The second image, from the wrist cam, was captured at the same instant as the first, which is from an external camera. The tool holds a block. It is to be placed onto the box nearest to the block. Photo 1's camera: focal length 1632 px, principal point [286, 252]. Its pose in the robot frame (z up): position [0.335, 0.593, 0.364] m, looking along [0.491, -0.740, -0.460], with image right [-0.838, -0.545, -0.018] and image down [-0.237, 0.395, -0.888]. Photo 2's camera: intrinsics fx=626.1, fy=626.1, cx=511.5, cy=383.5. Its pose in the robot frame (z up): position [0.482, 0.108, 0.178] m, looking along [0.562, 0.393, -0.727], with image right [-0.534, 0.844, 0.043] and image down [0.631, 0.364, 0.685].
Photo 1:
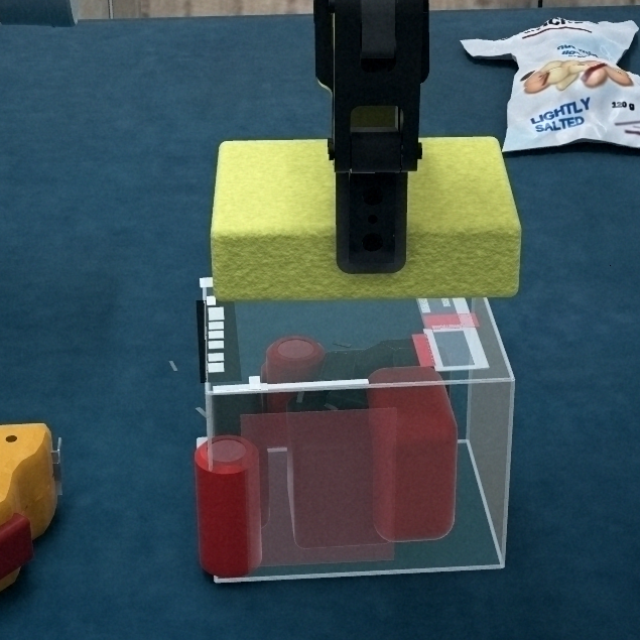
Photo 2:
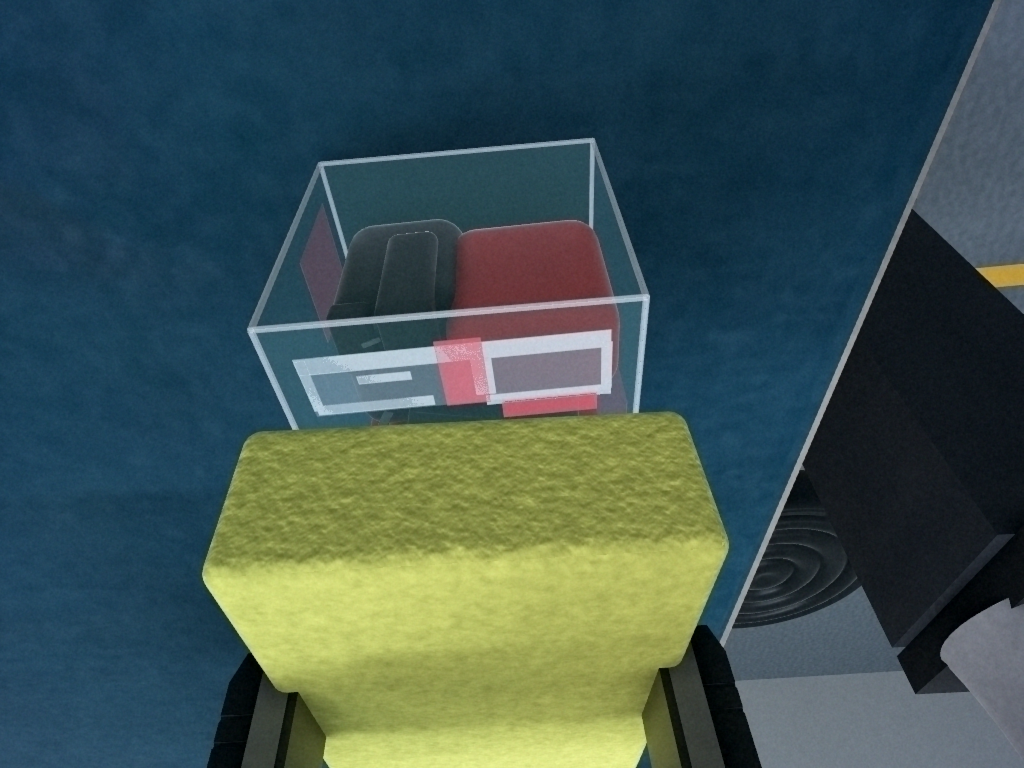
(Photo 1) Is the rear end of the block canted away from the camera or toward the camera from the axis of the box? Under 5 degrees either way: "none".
none
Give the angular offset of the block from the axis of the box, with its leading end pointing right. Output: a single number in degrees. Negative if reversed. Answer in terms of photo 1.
+0.1
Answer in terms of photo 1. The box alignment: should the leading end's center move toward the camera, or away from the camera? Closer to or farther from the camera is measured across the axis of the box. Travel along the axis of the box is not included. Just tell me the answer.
away
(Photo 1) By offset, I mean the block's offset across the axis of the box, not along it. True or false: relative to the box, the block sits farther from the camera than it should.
False
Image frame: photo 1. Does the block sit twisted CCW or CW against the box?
It sits twisted 3.7° CW.
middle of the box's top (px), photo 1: [346, 324]
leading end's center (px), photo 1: [362, 250]
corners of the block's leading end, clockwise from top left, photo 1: [223, 207], [494, 202], [517, 299], [214, 304]
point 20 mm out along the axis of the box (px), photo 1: [346, 273]
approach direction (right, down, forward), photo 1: [0.02, 0.89, 0.46]
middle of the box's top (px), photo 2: [476, 479]
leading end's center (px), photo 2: [480, 573]
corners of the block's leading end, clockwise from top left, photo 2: [246, 425], [682, 404], [617, 659], [356, 676]
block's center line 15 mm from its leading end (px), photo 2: [482, 643]
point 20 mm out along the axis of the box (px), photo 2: [476, 548]
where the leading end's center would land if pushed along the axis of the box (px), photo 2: [479, 465]
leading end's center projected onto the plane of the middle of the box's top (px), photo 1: [361, 325]
